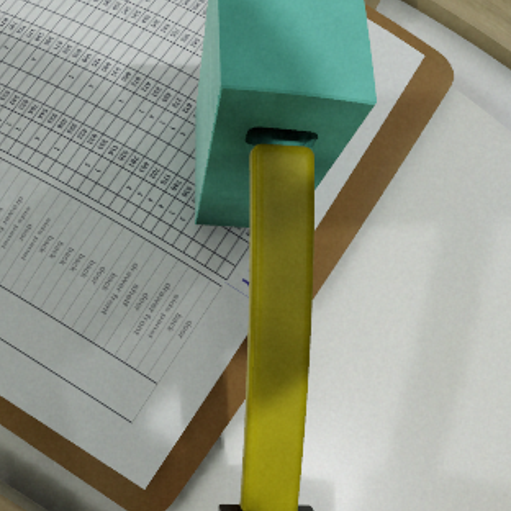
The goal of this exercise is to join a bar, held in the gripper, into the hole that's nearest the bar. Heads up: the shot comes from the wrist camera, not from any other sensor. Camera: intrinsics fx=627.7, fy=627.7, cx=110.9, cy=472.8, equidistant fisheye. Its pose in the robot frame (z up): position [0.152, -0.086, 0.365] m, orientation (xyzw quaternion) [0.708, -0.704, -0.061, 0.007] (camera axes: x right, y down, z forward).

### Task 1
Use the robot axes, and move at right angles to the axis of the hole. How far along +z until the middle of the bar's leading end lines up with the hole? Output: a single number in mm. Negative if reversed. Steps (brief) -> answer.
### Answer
Move right ≈ 0.0 mm, along [-0.03, -0.98, 0.19]
Move to the far side ≈ -2.2 mm, along [-0.01, -0.19, -0.98]
z: 0.0 × 0.19 + -2.2 × -0.98 = 2.2 mm
=> 2.2
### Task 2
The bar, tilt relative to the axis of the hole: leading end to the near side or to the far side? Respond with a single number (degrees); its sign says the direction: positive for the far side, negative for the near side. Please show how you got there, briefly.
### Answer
If it were straight, the bar would be seen about 65° from end-on
It's seen about 80° from end-on
Its rear end leans 80 - 65 = 15° to the far side, so its leading end points to the near side
=> -15
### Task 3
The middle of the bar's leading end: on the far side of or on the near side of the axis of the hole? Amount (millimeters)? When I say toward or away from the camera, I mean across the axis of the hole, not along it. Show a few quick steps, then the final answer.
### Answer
Leading end at (281,146), hole at (281,138)
Gap along the axis ≈ 1.2 mm
Pushed straight in, it lands at (281,142)
Its miss has a component of 3.7 px to the far side
Scale that way ≈ 1.72 px/mm
Offset = 3.7 / 1.72 = 2.2 mm
=> far side, 2.2 mm
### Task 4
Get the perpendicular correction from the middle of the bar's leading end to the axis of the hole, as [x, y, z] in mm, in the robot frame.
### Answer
[0.0, 0.4, 2.1]
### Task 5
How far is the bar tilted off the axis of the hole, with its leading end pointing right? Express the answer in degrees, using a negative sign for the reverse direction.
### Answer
1
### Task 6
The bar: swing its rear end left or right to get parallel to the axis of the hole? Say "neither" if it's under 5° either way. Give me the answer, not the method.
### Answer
neither
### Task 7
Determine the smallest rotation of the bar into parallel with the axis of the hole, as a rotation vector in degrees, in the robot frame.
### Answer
[0, 14, -2]
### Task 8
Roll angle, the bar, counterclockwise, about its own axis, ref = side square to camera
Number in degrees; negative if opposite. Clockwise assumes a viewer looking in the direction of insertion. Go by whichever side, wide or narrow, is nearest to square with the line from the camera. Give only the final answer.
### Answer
-10
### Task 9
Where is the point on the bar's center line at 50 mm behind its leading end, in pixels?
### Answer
(278,349)
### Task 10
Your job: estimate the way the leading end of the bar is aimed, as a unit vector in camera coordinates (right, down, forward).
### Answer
[-0.01, -0.94, -0.34]
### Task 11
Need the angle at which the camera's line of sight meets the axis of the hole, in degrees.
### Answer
65°
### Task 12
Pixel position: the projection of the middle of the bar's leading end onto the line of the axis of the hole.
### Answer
(281,142)
